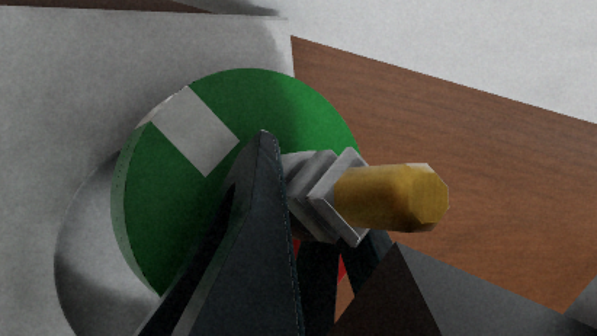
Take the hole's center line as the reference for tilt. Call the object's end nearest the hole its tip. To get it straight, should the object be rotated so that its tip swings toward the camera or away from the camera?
Toward the camera
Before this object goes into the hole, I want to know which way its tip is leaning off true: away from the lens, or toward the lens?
Away from the lens
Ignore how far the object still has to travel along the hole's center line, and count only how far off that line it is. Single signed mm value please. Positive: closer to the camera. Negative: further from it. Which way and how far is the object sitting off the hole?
-7
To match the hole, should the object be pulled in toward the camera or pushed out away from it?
Pulled in
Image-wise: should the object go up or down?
Down
